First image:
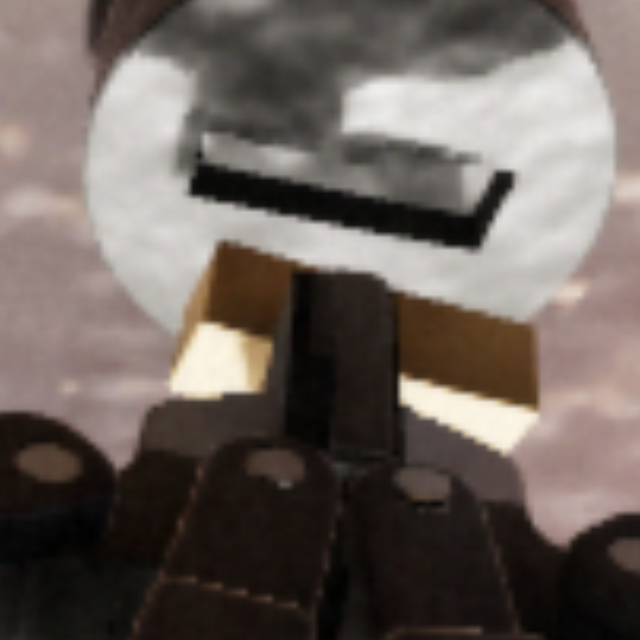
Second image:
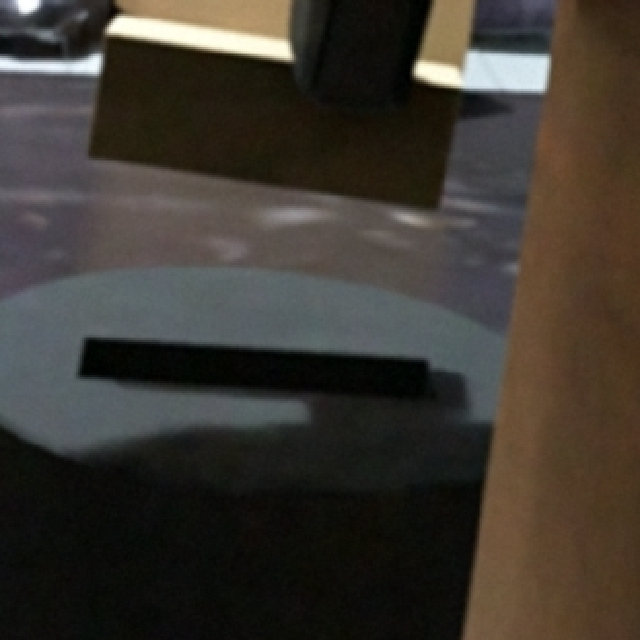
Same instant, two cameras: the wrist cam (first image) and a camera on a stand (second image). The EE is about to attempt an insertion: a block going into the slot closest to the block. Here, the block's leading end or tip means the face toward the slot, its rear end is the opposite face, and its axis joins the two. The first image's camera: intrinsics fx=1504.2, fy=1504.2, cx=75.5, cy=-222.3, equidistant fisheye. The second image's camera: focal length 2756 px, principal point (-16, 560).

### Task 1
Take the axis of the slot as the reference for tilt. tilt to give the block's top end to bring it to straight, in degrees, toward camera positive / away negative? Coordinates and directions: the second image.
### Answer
+6°

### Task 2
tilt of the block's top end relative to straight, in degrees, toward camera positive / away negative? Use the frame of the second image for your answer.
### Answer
-6°

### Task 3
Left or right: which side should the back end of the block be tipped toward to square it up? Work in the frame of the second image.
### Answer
Left

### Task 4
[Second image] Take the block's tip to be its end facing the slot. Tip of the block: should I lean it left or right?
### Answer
Right.

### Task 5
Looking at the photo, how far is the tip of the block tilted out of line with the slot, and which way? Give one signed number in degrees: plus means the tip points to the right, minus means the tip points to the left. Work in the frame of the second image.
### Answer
-4°

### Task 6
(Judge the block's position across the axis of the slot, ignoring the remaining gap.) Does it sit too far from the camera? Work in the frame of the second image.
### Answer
Yes.

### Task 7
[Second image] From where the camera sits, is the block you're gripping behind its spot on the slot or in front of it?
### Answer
Behind

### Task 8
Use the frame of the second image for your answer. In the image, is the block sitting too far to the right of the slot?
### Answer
No

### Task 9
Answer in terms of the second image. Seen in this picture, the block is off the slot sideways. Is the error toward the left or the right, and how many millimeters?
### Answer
Toward the left, 1.4 mm
